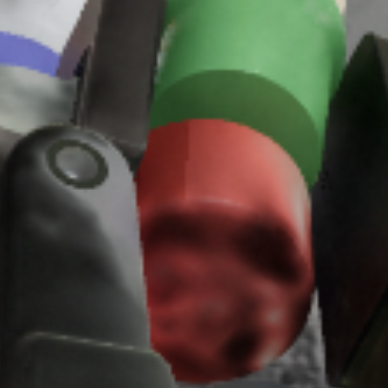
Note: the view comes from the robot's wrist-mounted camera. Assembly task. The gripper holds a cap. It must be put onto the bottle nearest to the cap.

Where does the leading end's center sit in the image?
[204, 207]

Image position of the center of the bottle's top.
[230, 149]

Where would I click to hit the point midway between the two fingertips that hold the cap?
[238, 54]

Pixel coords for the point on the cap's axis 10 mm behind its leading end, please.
[199, 275]

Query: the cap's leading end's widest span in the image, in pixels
211 px

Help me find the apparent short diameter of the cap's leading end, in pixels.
175 px

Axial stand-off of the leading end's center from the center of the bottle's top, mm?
1.1 mm

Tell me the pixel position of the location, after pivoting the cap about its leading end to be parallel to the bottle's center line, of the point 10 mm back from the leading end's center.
[192, 275]

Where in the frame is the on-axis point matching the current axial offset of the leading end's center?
[228, 155]

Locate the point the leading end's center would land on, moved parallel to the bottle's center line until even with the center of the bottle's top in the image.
[205, 201]

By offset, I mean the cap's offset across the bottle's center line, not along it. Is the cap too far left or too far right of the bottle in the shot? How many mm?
Left, 1.7 mm

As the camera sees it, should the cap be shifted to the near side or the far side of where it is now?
the near side

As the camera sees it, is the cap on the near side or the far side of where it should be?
the far side

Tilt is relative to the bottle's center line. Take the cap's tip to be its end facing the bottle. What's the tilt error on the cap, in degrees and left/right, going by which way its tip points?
4° left
